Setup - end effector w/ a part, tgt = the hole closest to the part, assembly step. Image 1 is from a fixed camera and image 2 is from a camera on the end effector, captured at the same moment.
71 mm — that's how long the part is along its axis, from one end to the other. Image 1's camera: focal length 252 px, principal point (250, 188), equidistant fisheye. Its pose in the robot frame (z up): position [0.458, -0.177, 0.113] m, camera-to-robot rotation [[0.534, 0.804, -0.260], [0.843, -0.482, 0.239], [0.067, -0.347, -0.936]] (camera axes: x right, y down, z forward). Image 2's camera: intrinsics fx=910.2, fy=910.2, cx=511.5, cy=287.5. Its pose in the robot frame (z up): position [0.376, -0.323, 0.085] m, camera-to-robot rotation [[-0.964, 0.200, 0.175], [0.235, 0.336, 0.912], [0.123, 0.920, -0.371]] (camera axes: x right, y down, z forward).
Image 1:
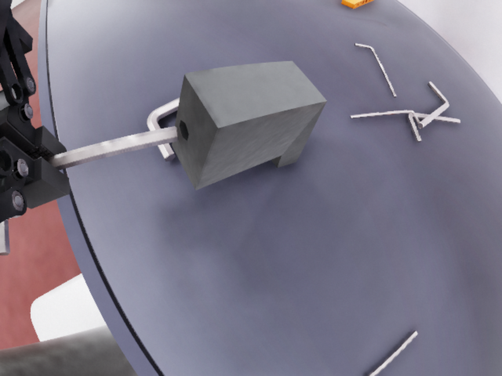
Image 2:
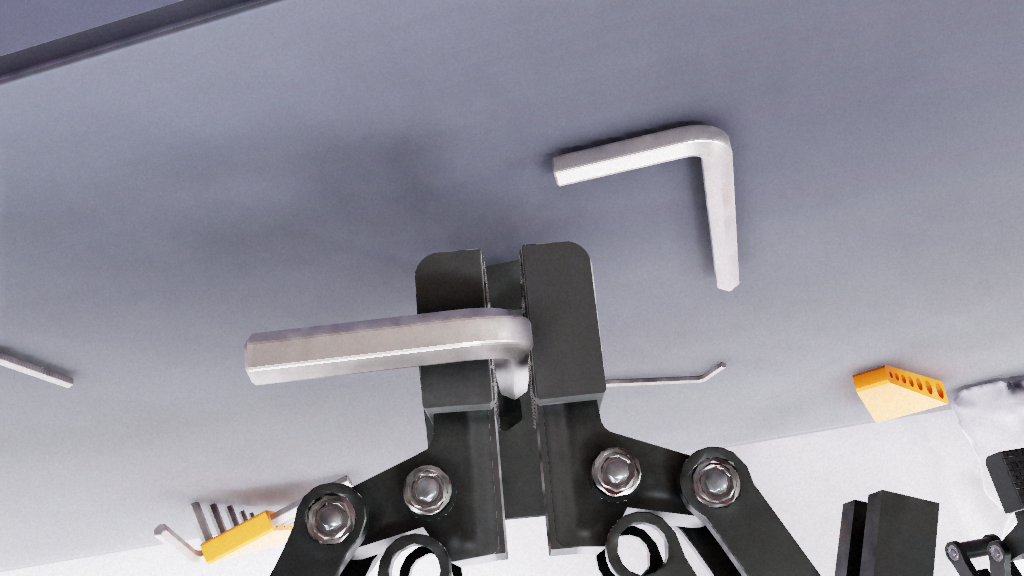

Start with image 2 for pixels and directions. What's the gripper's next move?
Tilt the part's tail end 10 degrees left and 8 degrees down in the image, pivoting on its leading end. Shift the part 2 mm left and 5 mm down in the image. Then slide it straight in.
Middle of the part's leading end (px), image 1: (177, 133)
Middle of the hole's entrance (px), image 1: (183, 130)
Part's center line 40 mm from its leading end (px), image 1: (67, 159)
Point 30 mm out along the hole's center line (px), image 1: (95, 160)
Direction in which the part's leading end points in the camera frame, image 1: [0.90, -0.23, 0.36]
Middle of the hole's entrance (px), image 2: (503, 411)
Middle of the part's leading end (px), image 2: (513, 384)
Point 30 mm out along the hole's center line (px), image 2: (462, 427)
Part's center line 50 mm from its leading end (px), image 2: (511, 351)
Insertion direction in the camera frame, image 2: [0.19, 0.05, 0.98]
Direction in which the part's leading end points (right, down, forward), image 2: [0.01, 0.19, 0.98]
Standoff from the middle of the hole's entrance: 1 mm
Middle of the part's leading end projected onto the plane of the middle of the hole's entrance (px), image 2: (514, 384)
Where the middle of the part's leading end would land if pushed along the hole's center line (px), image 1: (179, 132)
